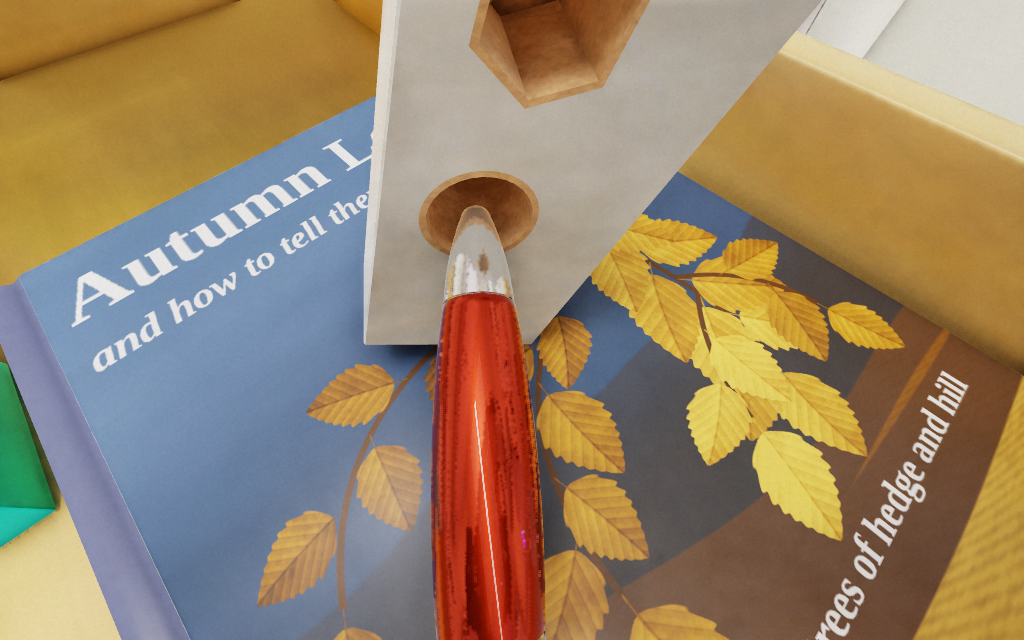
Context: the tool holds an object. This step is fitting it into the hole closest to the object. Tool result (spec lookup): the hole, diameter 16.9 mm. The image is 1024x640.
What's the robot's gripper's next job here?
Tilt the object's tail end 7° to the right and 11° toward the viewer, pivoting on its leading end. Shift the object 2.7 mm away from the viewer. Then guide it straight in.
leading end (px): (475, 211)
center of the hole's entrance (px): (480, 220)
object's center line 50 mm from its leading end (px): (490, 596)
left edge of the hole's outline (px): (427, 229)
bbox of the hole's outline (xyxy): [425, 177, 532, 254]
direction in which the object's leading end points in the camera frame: [-0.06, -0.95, 0.30]
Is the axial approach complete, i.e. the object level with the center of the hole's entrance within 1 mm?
yes
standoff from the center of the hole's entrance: 0.6 mm
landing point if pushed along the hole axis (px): (475, 208)
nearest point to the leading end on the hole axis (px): (480, 223)
